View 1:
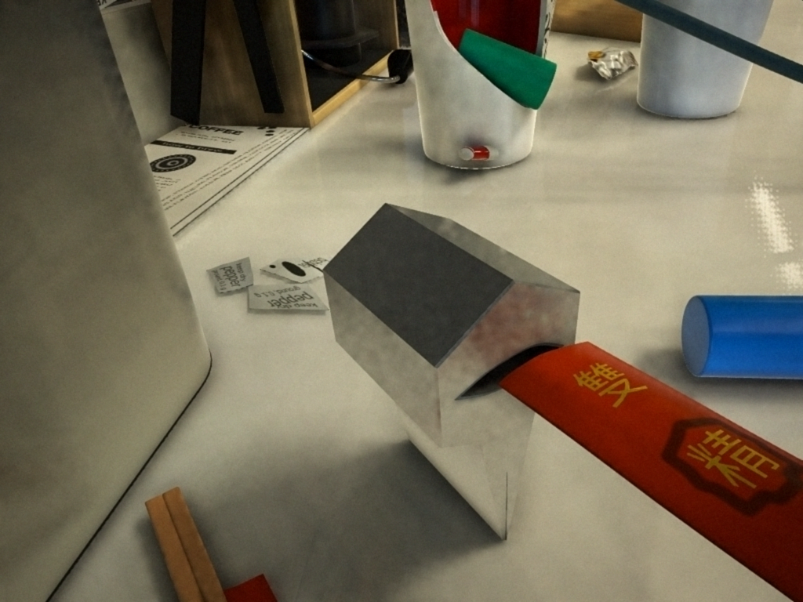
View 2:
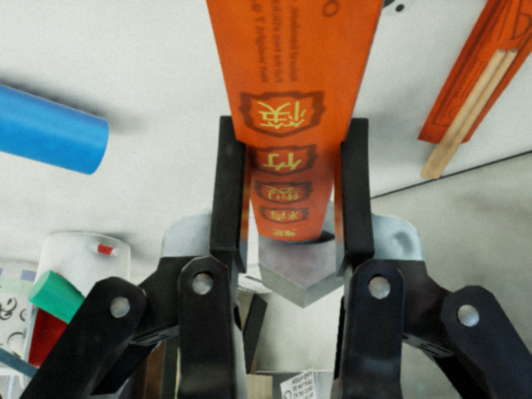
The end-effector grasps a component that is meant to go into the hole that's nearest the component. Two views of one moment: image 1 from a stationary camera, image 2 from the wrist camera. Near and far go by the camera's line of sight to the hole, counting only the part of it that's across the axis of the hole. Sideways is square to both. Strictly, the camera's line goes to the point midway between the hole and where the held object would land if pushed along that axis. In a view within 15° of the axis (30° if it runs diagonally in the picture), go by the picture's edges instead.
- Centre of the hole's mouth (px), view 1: (512, 369)
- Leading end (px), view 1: (542, 360)
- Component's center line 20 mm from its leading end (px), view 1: (615, 406)
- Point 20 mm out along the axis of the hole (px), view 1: (581, 422)
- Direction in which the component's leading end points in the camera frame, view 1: [-0.54, -0.38, 0.75]
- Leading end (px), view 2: (289, 235)
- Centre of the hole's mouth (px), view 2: (305, 235)
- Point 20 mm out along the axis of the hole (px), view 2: (306, 221)
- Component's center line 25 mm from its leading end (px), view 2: (289, 220)
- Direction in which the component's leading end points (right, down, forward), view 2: [0.04, 0.29, 0.96]
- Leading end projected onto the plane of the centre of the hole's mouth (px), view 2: (289, 237)
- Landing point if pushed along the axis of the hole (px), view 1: (535, 355)
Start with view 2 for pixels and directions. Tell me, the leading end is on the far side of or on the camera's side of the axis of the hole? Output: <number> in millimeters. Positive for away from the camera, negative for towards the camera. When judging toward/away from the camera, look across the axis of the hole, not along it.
-0.9
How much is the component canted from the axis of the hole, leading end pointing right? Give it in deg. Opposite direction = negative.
-1
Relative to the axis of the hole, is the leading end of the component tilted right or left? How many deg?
1° left
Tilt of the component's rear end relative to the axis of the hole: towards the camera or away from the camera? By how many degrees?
4° towards
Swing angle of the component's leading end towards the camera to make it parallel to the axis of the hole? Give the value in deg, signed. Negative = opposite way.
4
